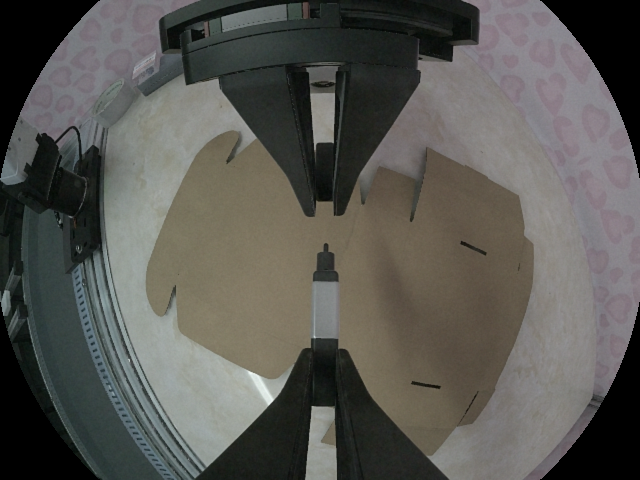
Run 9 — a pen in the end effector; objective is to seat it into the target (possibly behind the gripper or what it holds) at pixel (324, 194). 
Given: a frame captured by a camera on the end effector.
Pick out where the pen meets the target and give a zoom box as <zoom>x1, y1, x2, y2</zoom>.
<zoom>230, 150, 400, 320</zoom>
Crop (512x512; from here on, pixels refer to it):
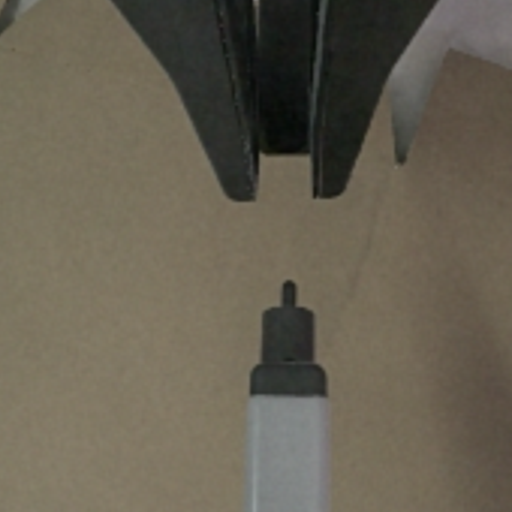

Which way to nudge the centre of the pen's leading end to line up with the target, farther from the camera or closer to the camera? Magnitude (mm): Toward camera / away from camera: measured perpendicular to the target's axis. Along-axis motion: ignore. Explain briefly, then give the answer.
Leading end at [289, 280], target at [286, 134]
Gap along the axis ≈ 27.6 mm
Pushed straight in, it lands at [290, 156]
Its miss has a component of 21.4 px farther from the camera
Scale that way ≈ 3.12 px/mm
Offset = 21.4 / 3.12 = 6.9 mm
So: closer, 6.9 mm

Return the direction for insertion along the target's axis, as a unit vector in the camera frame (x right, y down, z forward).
[0.02, -0.89, 0.45]

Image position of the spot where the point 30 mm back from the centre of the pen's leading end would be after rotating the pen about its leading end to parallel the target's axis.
[287, 446]
